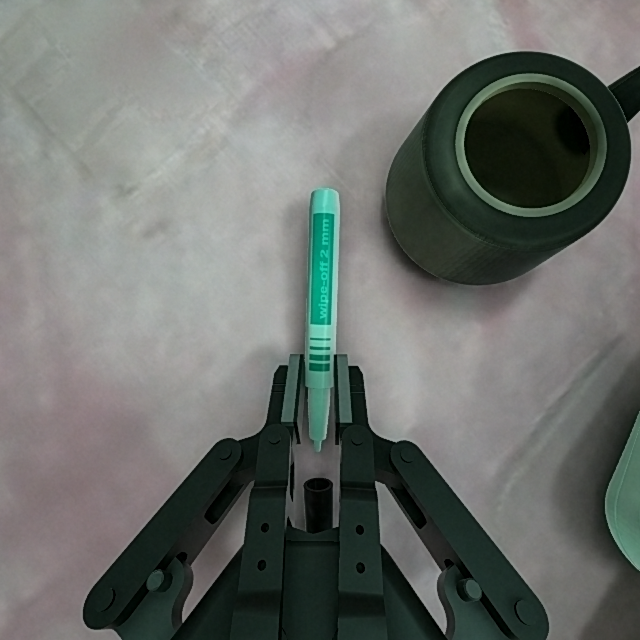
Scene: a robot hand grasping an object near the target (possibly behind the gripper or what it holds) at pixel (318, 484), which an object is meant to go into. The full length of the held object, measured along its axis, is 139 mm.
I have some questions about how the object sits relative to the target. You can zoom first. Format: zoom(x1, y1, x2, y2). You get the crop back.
zoom(260, 360, 400, 500)
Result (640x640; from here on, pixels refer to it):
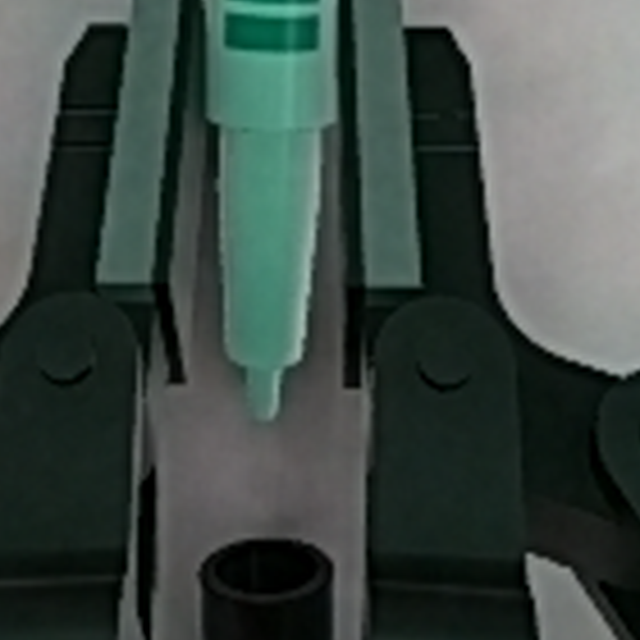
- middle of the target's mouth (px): (266, 568)
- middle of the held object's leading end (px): (262, 418)
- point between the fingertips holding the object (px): (270, 74)
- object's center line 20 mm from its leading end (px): (267, 253)
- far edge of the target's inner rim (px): (265, 544)
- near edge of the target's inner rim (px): (267, 594)
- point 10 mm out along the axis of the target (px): (264, 481)
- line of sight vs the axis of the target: 65 degrees
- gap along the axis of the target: 16.7 mm
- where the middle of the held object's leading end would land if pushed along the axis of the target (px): (265, 561)
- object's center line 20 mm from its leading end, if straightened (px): (258, 248)

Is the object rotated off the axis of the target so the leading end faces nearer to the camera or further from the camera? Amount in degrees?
6 degrees further

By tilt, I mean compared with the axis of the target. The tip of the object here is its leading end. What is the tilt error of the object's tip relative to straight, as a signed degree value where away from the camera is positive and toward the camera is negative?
+6°

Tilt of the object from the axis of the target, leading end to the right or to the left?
left

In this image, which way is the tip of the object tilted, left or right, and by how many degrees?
Left, 3 degrees

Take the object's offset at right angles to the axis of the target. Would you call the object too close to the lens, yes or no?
No

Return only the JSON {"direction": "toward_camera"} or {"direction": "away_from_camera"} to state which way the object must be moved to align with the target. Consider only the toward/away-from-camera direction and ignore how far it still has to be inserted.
{"direction": "toward_camera"}
